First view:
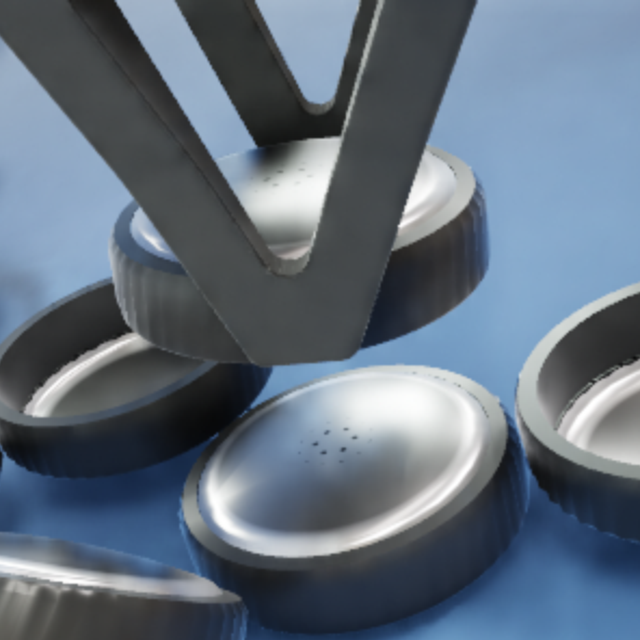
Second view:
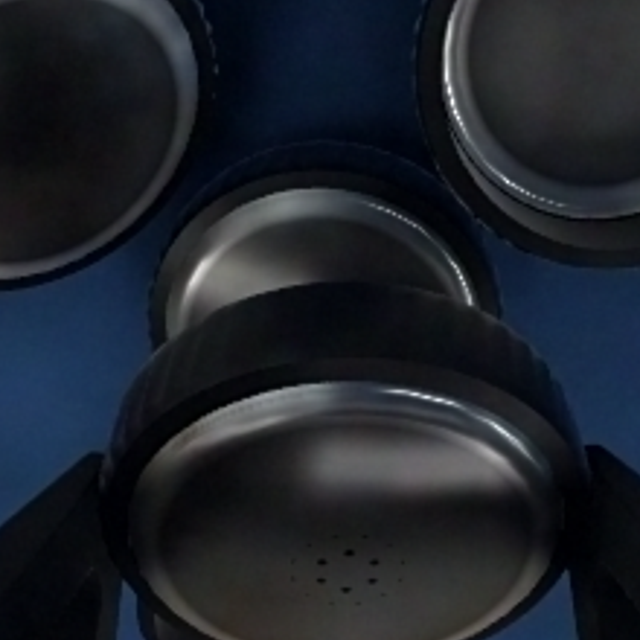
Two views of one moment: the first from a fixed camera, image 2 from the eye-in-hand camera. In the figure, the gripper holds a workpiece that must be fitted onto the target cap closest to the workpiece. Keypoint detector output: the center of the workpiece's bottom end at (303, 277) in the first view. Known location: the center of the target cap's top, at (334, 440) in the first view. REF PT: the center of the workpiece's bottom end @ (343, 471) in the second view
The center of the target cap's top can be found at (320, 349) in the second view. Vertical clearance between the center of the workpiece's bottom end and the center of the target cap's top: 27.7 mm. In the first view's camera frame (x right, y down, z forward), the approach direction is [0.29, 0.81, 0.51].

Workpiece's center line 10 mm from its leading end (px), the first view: (294, 217)
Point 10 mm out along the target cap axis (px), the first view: (317, 390)
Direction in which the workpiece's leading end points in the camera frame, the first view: [0.15, 0.86, 0.48]
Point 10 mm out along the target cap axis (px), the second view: (316, 383)
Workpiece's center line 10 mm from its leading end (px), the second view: (345, 530)
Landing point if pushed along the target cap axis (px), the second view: (351, 363)
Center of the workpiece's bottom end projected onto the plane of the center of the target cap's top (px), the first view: (349, 422)

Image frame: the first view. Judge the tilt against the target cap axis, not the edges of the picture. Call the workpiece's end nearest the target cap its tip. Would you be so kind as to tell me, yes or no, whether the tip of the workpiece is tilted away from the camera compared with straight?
No

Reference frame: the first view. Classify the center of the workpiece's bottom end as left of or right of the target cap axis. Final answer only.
Right

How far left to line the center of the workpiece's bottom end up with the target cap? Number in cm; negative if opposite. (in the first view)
0.32

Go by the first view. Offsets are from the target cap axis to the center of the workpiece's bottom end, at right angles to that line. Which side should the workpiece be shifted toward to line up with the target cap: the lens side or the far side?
the lens side

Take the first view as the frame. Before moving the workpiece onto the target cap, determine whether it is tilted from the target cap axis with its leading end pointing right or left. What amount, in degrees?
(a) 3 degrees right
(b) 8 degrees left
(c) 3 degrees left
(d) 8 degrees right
b

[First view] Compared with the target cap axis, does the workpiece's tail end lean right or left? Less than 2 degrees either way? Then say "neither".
Right
